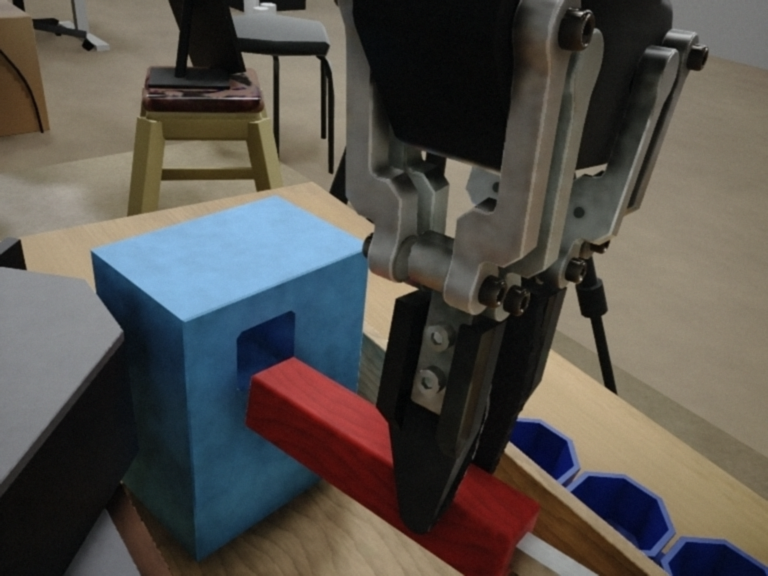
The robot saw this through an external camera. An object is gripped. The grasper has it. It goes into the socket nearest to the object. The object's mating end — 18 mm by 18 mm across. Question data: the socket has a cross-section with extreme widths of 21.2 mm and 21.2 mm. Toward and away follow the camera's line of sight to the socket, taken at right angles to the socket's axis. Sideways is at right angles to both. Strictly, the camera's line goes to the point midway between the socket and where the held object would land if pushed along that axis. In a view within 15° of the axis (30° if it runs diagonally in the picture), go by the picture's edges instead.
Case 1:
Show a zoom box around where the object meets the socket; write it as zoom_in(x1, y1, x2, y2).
zoom_in(170, 270, 420, 520)
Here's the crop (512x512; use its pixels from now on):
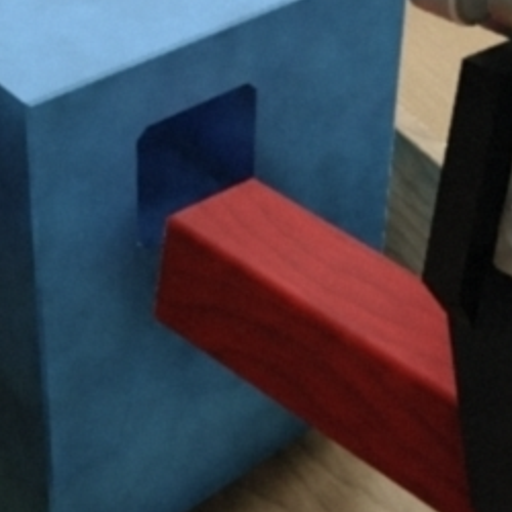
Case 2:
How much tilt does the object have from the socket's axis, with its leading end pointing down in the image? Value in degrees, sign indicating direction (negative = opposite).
4
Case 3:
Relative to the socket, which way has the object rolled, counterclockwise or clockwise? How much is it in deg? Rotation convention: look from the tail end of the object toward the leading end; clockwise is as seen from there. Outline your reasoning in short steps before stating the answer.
Across its leading end, its midline runs from (191, 296) to (207, 190)
Matched to the socket, that would run from (198, 293) to (201, 194)
So it's rolled about 8° clockwise
Answer: Clockwise, 8°
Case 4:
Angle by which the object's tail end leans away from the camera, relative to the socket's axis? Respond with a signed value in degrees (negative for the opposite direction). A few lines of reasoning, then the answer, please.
Leading end at (199, 244)
30 mm back along its center line: (362, 349)
If it were straight, that would be at (346, 358)
The difference has a component of 9.2 px away from the camera
At about 3.82 px/mm, that's 9.2 / 3.82 = 2.4 mm
Its tail end leans asin(2.4 / 30) = 5° that way, so its leading end points towards the camera
Answer: 5
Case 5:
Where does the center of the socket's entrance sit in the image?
(198, 165)
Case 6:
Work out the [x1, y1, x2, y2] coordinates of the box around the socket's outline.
[136, 78, 257, 254]
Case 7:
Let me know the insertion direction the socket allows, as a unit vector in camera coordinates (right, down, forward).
[-0.72, -0.41, 0.56]
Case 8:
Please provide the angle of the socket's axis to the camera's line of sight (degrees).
51°
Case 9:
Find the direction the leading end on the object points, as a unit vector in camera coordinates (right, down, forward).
[-0.79, -0.39, 0.47]
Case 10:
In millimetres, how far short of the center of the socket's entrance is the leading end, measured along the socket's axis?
6.6 mm
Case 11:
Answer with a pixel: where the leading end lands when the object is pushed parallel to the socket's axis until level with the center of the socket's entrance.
(170, 222)
